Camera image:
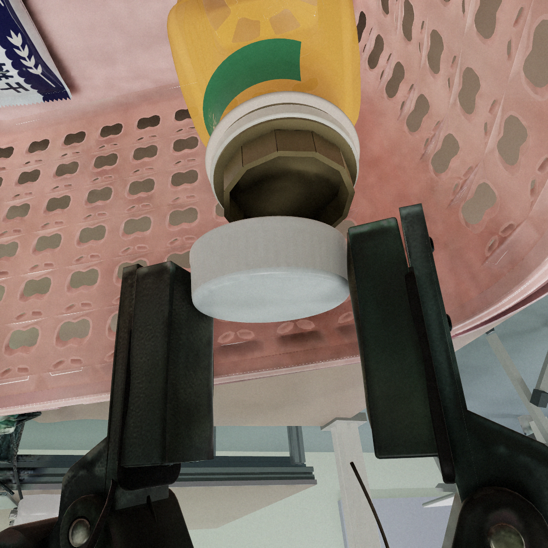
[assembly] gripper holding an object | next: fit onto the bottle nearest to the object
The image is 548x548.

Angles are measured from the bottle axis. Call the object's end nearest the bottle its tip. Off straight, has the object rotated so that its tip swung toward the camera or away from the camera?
Toward the camera
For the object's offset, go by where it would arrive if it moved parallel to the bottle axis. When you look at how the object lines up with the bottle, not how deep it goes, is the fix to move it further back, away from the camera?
No
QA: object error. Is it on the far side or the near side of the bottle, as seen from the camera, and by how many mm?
Far side, 6.4 mm
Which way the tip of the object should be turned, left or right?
It should be turned to the left.
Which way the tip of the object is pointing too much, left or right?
It points too much to the right.
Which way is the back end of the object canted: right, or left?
It's canted left.
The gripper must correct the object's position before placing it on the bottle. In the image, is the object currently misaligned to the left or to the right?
To the left
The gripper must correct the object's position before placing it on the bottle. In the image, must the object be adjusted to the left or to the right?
To the right
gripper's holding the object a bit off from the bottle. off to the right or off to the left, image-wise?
to the left
